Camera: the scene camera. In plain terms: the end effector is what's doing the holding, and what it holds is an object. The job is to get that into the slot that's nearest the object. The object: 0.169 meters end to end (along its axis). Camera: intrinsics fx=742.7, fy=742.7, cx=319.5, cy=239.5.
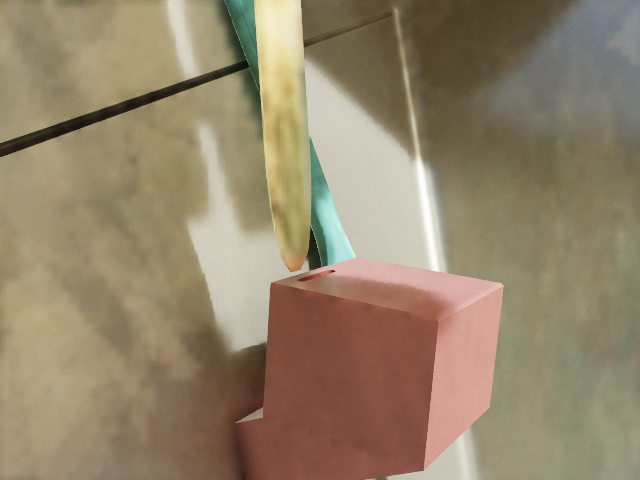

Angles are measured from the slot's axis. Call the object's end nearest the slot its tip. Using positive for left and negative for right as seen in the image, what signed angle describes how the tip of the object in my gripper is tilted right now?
-6.8°

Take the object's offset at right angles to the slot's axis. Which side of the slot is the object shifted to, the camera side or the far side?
The camera side, 5.6 mm.

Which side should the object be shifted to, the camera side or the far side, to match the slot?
The far side, 5.6 mm.

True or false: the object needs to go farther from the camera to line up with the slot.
True

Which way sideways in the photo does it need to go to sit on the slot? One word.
right

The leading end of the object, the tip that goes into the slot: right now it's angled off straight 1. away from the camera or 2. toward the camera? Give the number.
2

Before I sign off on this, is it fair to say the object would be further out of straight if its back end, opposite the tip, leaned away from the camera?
Yes
